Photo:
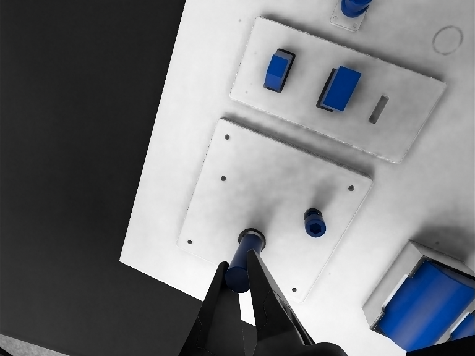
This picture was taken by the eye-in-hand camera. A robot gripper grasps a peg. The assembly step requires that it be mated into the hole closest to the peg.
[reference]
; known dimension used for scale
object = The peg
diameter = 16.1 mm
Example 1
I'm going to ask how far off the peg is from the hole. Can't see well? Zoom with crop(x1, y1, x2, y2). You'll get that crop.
crop(200, 210, 300, 310)
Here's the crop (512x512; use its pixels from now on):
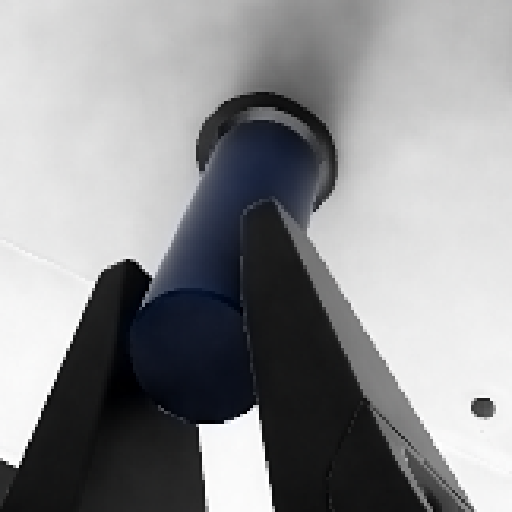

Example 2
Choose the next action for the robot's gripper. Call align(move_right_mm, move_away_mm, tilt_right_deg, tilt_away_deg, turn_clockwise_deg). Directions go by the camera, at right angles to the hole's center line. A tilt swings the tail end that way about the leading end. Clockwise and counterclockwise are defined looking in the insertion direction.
align(-0.3, -0.2, 2, 5, 0)

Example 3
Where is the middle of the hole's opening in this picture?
[266, 160]

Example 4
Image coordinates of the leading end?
[265, 170]

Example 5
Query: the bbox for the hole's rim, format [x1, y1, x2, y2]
[209, 107, 323, 211]

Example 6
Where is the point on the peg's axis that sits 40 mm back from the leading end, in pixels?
[213, 314]

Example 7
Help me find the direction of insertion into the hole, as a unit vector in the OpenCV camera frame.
[0.20, -0.25, 0.95]

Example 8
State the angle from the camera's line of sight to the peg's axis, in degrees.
26 deg

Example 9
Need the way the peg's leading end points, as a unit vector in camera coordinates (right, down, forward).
[0.21, -0.16, 0.97]

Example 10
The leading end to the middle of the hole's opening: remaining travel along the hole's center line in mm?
2.5 mm

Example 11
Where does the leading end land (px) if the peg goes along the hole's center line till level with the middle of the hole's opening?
[267, 162]

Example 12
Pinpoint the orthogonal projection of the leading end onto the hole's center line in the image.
[263, 168]
